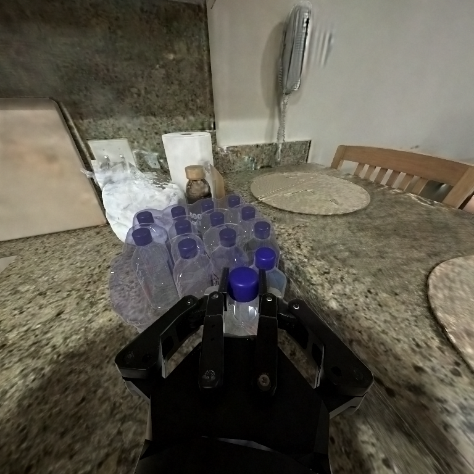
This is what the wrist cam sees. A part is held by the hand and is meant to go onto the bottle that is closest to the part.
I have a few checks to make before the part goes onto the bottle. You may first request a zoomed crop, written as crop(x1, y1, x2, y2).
crop(200, 240, 300, 340)
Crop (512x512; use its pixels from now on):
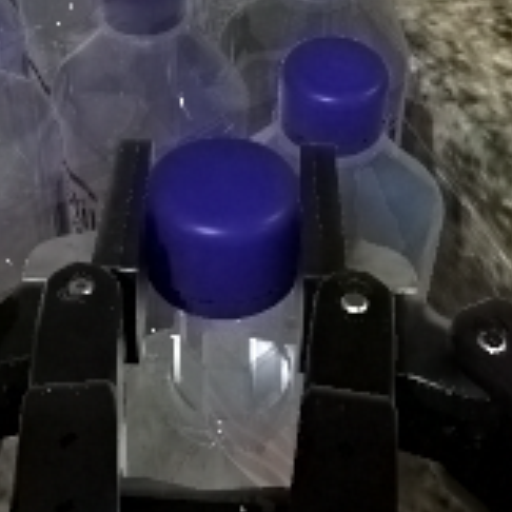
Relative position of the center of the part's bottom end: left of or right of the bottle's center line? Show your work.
Lower end at (221, 261), bottle at (230, 319)
Gap along the axis ≈ 17.9 mm
Pushed straight on, it lands at (221, 318)
Its miss has a component of 8.6 px left
Scale that way ≈ 4.96 px/mm
Offset = 8.6 / 4.96 = 1.7 mm
Answer: Left
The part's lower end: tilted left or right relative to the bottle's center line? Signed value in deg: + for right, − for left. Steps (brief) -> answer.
Lower end at (221, 261)
20 mm back along its center line: (223, 177)
If it were straight, that would be at (222, 189)
The difference has a component of 1.0 px right
At about 5.58 px/mm, that's 1.0 / 5.58 = 0.2 mm
Its tail end leans asin(0.2 / 20) = 1° that way, so its lower end points left
Answer: -1
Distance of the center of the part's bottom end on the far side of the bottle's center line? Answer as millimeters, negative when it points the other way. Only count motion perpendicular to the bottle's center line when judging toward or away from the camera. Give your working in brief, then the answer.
Lower end at (221, 261), bottle at (230, 319)
Gap along the axis ≈ 17.9 mm
Pushed straight on, it lands at (221, 318)
Its miss has a component of 1.1 px away from the camera
Scale that way ≈ 4.35 px/mm
Offset = 1.1 / 4.35 = 0.3 mm
Answer: 0.3
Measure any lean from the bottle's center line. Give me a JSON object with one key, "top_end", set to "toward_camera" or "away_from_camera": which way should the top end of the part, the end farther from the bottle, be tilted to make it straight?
{"top_end": "toward_camera"}
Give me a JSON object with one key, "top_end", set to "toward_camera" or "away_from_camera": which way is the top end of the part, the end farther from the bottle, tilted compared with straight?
{"top_end": "away_from_camera"}
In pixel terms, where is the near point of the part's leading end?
(221, 321)
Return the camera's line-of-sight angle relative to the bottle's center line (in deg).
34°
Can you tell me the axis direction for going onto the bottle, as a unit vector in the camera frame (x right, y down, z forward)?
[0.02, 0.82, 0.58]
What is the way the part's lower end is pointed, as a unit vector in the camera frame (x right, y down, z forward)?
[0.00, 0.89, 0.45]
